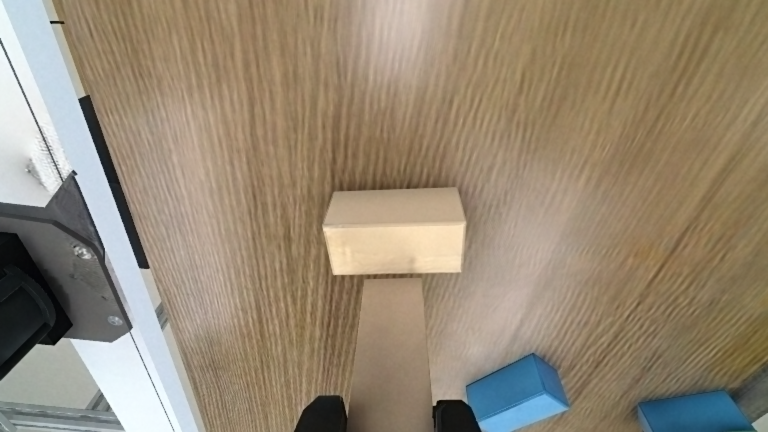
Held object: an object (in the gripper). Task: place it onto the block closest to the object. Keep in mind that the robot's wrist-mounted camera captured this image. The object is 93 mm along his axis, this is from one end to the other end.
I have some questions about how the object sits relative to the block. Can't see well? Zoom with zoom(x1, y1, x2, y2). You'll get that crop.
zoom(180, 112, 500, 432)
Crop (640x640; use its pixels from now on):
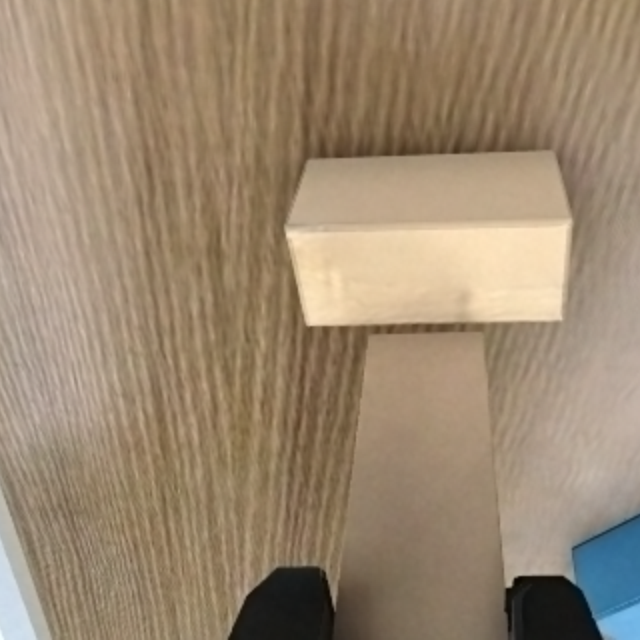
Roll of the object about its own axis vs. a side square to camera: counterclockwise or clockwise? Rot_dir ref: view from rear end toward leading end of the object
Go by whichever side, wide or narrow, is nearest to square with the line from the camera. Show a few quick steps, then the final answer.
Across its leading end, its midline runs from (371, 365) to (484, 362)
Square to the camera, that would run from (371, 362) to (483, 365)
So it's rolled about 5° counterclockwise
Answer: Counterclockwise
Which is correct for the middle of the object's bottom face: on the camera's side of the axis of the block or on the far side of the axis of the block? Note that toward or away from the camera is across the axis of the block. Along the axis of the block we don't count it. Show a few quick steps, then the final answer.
Leading end at (427, 363), block at (430, 278)
Gap along the axis ≈ 2.5 mm
Pushed straight on, it lands at (427, 356)
Its miss has a component of 78.1 px away from the camera
Scale that way ≈ 3.07 px/mm
Offset = 78.1 / 3.07 = 25.4 mm
Answer: Far side
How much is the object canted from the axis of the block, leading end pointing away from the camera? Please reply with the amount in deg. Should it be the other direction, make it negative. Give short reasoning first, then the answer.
Leading end at (427, 363)
50 mm back along its center line: (423, 532)
If it were straight, that would be at (423, 562)
The difference has a component of 25.9 px towards the camera
At about 2.96 px/mm, that's 25.9 / 2.96 = 8.8 mm
Its rear end leans asin(8.8 / 50) = 10° that way, so its leading end points away from the camera
Answer: +10
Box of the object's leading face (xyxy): [368, 329, 485, 396]
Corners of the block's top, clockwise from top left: (282, 228), (575, 219), (566, 324), (302, 329)
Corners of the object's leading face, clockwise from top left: (368, 333), (483, 329), (485, 392), (375, 396)
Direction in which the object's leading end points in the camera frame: [0.04, -0.42, 0.91]
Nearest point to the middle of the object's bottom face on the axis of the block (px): (430, 285)
